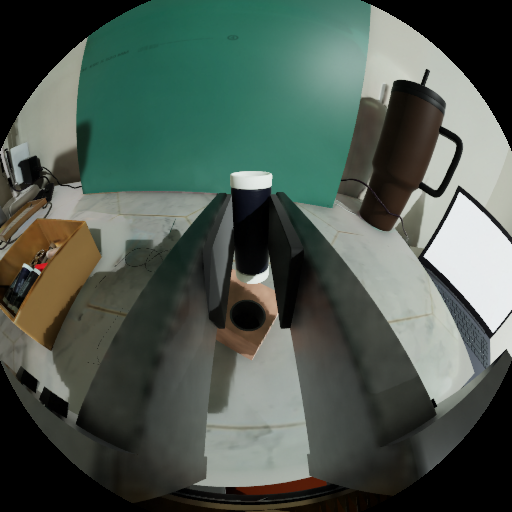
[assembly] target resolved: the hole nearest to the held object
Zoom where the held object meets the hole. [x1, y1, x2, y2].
[120, 100, 360, 340]
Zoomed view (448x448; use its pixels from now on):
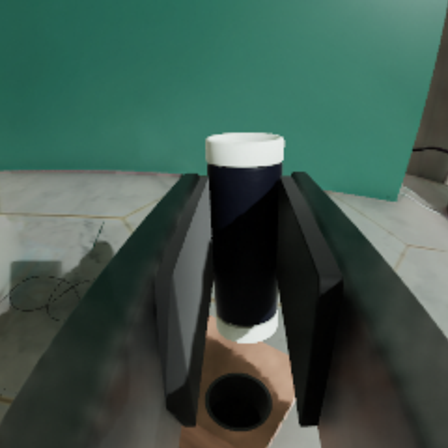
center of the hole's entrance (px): (238, 400)
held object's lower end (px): (246, 324)
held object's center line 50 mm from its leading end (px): (244, 163)
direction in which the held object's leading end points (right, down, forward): [0.00, 0.85, 0.53]
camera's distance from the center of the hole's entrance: 12.5 cm
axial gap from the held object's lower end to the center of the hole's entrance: 24.7 mm
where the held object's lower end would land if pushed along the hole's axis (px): (238, 367)

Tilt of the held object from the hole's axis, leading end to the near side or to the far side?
near side

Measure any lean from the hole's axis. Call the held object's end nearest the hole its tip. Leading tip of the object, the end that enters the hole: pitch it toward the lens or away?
Away

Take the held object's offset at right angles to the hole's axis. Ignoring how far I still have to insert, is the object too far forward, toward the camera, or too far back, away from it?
It's too far back.

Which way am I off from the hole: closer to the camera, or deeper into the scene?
Deeper into the scene.

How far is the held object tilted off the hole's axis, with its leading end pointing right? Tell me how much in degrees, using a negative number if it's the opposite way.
9

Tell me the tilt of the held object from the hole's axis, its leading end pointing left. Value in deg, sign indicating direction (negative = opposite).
-9

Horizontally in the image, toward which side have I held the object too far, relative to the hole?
The left.

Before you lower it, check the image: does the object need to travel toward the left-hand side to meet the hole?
No
